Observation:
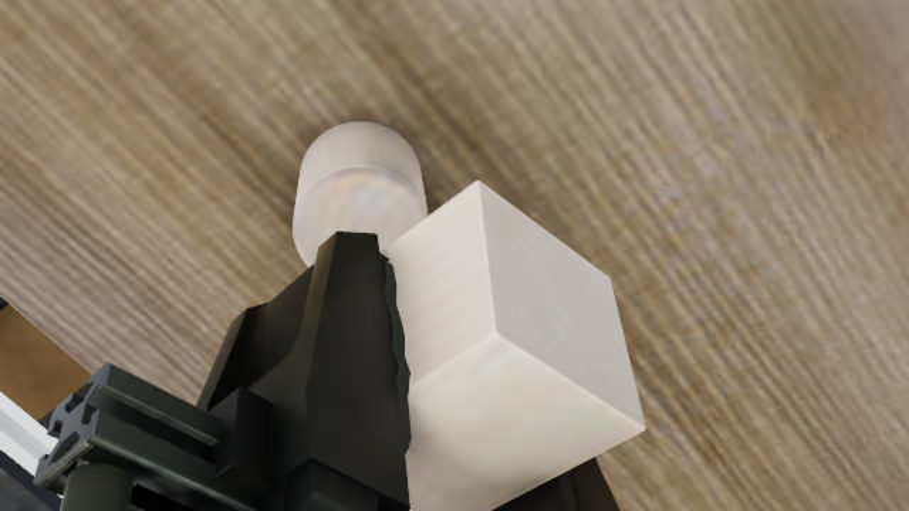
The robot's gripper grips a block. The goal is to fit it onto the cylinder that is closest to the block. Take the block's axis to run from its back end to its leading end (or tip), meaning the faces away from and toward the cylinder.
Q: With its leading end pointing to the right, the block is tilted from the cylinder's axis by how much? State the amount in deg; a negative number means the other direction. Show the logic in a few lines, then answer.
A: Leading end at (403, 327)
10 mm back along its center line: (403, 376)
If it were straight, that would be at (406, 359)
The difference has a component of 3.3 px to the left
At about 6.52 px/mm, that's 3.3 / 6.52 = 0.5 mm
Its back end leans asin(0.5 / 10) = 3° that way, so its leading end points to the right
So: 3

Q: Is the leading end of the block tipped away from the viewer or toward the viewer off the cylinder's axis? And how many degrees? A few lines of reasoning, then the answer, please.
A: If it were straight, the block would be seen about 29° from end-on
It's seen about 49° from end-on
Its back end leans 49 - 29 = 20° away from the viewer, so its leading end points toward the viewer
So: toward, 20 degrees

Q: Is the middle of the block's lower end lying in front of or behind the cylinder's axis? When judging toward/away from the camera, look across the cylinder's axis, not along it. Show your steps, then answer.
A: Leading end at (403, 327), cylinder at (361, 230)
Gap along the axis ≈ 51.8 mm
Pushed straight on, it lands at (392, 206)
Its miss has a component of 22.9 px toward the viewer
Scale that way ≈ 4.39 px/mm
Offset = 22.9 / 4.39 = 5.2 mm
So: in front
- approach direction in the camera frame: [-0.09, -0.42, 0.90]
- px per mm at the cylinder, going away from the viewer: 4.4
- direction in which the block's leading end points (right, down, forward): [-0.04, -0.71, 0.71]
